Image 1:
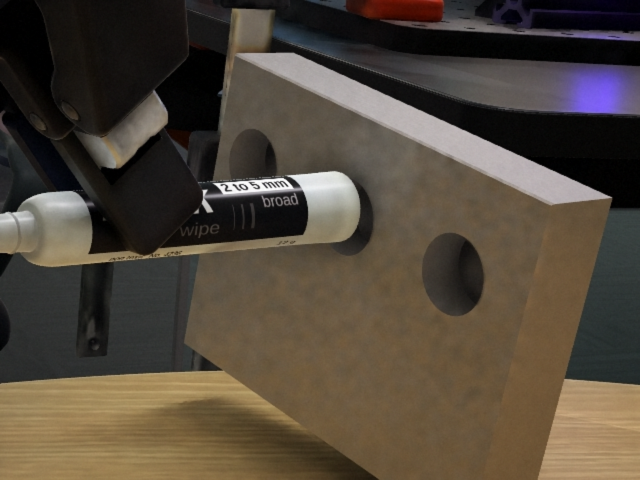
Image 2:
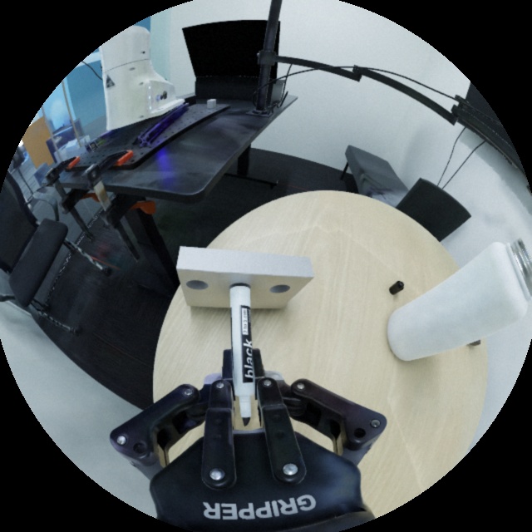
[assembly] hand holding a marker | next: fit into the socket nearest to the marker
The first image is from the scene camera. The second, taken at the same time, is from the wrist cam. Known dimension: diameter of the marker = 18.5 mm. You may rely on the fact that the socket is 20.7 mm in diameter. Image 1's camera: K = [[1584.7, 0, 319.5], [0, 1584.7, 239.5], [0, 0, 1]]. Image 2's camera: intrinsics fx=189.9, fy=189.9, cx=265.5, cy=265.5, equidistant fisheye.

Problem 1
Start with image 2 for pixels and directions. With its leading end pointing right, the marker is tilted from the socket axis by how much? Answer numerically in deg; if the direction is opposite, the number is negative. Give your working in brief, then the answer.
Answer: Leading end at x=240, y=289
50 mm back along its center line: x=241, y=344
If it were straight, that would be at x=242, y=344
The difference has a component of 0.7 px left
At about 1.21 px/mm, that's 0.7 / 1.21 = 0.6 mm
Its tail end leans asin(0.6 / 50) = 1° that way, so its leading end points right
So: 1
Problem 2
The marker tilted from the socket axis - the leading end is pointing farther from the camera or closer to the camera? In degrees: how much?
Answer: farther, 1 deg
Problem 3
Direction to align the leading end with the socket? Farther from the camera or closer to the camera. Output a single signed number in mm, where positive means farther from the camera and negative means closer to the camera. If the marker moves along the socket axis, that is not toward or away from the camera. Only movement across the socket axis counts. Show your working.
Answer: Image 2: leading end at x=240, y=289, socket at x=239, y=287
Image 1: leading end at x=337, y=206, socket at x=345, y=216
Let g be the gap along the axis, d the offset away from image 2's camera, and s the offset to the right in image 2
s ≈ 0.2 mm
In image 2 it looks 2.1 mm out along the axis: 0.91 g + 0.41 d = 2.1
In image 1 it looks -2.8 mm across the axis (down is positive): 0.96 d + 0.27 s = -2.8
Solving: g = 3.6 mm, d = -3.0 mm
So: 3.0
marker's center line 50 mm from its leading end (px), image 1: x=183, y=218
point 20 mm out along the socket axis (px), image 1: x=288, y=222
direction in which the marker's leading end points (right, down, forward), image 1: [0.75, -0.07, 0.66]
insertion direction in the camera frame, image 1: [0.74, -0.08, 0.67]
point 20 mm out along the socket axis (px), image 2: x=240, y=307
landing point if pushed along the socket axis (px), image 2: x=240, y=286
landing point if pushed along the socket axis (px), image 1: x=347, y=205
